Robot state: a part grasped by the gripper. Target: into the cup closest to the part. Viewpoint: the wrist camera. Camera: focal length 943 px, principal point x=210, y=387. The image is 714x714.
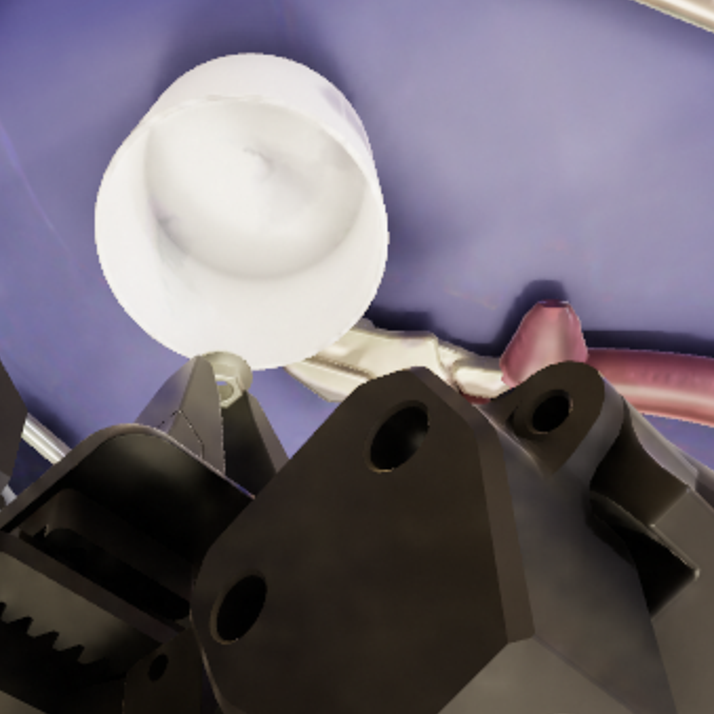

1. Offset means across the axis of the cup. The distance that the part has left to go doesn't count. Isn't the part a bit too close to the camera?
No
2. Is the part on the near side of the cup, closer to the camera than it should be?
No
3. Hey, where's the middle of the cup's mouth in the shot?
x=238, y=243
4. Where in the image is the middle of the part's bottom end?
x=219, y=375
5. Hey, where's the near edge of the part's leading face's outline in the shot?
x=226, y=349
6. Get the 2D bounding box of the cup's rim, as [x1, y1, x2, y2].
[101, 100, 381, 365]
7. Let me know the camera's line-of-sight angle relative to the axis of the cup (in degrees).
25
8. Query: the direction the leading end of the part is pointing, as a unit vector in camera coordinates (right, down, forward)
[0.01, -0.62, 0.78]
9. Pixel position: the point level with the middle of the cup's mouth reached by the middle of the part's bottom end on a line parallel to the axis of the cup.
x=232, y=317
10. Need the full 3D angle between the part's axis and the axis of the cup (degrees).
8
